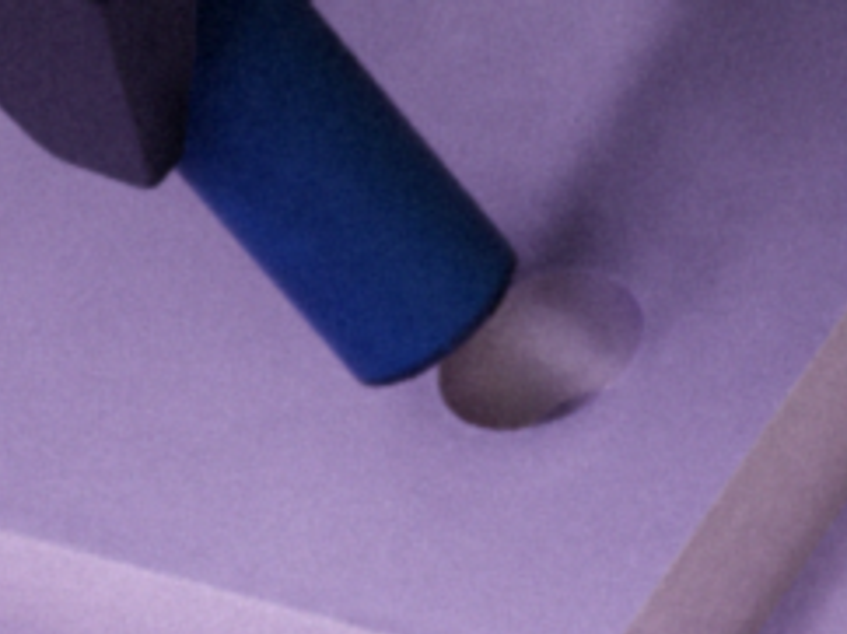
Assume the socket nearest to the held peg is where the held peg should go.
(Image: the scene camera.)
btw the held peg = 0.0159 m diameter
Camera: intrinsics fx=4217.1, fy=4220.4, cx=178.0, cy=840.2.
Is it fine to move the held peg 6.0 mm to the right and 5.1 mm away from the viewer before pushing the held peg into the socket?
Not yet. Tilt the held peg's top 12° to the right and 16° toward the viewer, pivoting on its bottom. Then make that move, and push it straight in.
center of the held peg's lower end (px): [438, 317]
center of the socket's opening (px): [539, 348]
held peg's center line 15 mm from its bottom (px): [320, 178]
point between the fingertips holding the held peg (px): [187, 91]
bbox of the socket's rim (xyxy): [439, 271, 641, 428]
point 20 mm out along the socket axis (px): [452, 169]
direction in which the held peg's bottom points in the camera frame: [0.63, 0.65, 0.43]
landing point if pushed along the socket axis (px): [490, 419]
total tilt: 20°
